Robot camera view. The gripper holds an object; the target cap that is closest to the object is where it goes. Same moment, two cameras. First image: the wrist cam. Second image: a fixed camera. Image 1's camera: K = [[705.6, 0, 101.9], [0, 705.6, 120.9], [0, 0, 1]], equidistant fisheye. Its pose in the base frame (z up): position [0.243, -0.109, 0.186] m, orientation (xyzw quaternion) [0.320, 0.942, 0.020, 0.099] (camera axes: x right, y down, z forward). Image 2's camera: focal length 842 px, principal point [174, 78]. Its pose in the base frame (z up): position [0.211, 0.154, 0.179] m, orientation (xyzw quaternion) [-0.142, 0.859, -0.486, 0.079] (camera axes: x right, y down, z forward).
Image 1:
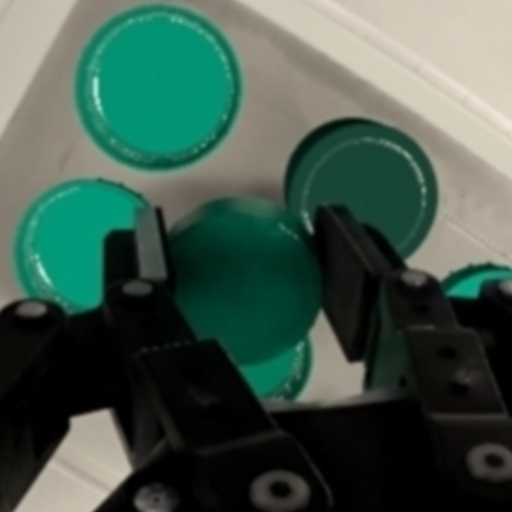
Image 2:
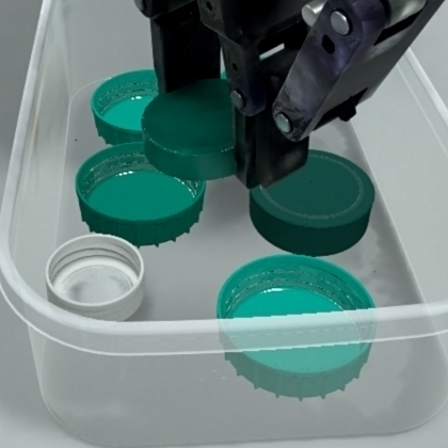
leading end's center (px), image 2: [207, 139]
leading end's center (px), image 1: [237, 275]
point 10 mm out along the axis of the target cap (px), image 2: [140, 152]
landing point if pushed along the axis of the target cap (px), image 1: [237, 270]

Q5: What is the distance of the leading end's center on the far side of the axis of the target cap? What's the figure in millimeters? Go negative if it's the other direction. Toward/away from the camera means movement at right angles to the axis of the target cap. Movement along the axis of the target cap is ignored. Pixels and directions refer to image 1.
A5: -25.9

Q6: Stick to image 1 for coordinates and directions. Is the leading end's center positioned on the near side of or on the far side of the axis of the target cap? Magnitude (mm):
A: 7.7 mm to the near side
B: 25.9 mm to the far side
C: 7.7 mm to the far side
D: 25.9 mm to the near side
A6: D

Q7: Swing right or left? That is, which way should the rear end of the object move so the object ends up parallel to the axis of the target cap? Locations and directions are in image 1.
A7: right
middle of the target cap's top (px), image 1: [235, 363]
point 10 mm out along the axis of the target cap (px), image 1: [235, 380]
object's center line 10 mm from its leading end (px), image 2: [203, 114]

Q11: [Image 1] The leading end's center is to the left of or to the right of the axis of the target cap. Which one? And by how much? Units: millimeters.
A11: right, 1.0 mm
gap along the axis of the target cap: 4.4 mm

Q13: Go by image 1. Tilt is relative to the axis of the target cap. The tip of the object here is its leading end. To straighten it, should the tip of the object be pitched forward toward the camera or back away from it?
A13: The tip should be pitched back away from the camera.

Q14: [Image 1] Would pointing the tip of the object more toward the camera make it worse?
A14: Yes
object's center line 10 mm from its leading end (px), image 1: [237, 294]
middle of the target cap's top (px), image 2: [140, 178]
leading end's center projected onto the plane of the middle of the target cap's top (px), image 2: [206, 150]
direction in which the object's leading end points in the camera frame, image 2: [0.12, 0.82, 0.56]

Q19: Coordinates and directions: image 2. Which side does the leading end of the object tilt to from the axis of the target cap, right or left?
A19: right

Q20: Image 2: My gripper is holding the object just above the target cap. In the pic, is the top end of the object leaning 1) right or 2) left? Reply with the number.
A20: 2

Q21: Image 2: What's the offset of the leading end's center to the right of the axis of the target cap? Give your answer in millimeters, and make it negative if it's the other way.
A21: +21.2

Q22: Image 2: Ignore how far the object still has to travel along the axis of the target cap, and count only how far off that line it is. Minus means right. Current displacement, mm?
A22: -21.2 mm
